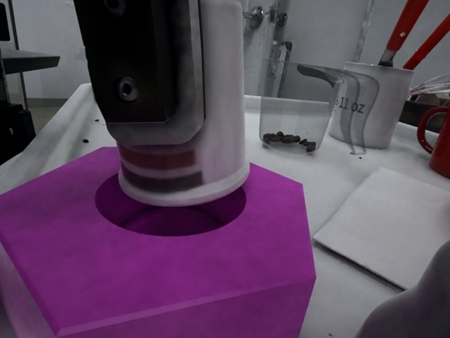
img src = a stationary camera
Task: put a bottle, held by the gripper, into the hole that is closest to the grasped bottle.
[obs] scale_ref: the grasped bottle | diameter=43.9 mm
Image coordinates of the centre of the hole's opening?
[175, 190]

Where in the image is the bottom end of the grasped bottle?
[187, 171]

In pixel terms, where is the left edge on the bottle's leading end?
[121, 177]

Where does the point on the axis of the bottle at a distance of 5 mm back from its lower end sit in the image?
[185, 158]

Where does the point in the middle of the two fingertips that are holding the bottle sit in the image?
[187, 115]

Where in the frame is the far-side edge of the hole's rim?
[178, 163]

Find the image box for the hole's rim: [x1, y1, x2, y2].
[94, 162, 246, 236]

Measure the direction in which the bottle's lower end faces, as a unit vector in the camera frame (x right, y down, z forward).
[0.01, 0.91, 0.42]

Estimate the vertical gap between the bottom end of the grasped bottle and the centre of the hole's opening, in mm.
5.3

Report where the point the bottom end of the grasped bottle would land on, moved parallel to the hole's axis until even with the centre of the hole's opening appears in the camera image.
[186, 185]

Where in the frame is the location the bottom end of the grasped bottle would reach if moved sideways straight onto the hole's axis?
[176, 176]

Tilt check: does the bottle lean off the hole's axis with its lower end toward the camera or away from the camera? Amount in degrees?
2.8° away

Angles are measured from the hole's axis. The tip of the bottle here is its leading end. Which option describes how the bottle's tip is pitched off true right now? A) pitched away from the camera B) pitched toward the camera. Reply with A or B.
A

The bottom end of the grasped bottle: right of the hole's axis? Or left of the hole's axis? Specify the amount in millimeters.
3.5 mm right

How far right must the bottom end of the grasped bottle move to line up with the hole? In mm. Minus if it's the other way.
-3.5

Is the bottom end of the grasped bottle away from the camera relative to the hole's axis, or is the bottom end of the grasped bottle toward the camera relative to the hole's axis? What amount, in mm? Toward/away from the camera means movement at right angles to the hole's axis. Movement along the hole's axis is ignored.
4.5 mm away

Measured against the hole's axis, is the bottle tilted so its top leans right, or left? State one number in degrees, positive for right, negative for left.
-8.5

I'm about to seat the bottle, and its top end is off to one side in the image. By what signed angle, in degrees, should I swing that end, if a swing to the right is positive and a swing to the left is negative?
8.5°
